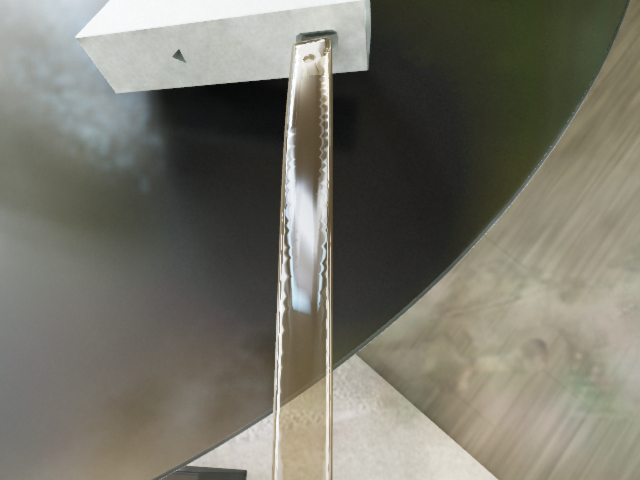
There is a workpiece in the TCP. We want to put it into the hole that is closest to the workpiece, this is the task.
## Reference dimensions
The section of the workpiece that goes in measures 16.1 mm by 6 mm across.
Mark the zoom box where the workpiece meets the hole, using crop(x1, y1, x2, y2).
crop(240, 0, 370, 130)
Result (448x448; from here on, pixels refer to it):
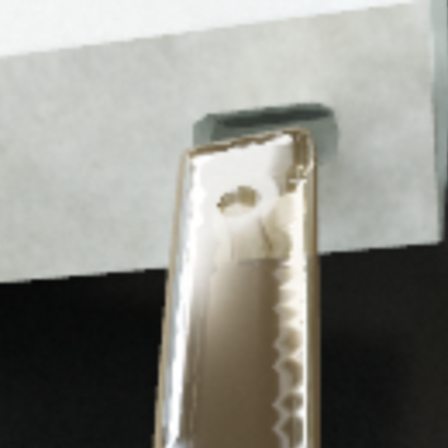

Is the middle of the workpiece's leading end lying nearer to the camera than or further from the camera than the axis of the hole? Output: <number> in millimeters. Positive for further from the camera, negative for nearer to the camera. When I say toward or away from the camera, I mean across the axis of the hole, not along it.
1

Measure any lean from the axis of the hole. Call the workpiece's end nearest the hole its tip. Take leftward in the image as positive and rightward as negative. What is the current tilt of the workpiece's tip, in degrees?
6.9°

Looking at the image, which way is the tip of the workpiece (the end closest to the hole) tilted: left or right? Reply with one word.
left

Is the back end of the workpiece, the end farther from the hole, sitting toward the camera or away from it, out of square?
Away from it

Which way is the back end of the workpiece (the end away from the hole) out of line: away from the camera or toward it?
Away from the camera

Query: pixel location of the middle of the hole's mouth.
(265, 140)

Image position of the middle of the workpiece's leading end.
(248, 152)

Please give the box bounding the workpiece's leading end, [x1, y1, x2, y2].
[181, 119, 315, 183]

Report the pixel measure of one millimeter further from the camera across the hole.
8.8

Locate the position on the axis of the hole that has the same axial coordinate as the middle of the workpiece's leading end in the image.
(263, 149)

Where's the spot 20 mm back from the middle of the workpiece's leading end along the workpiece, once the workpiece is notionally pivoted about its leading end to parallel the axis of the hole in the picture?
(224, 253)

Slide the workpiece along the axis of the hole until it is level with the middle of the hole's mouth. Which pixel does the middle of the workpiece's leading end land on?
(250, 143)
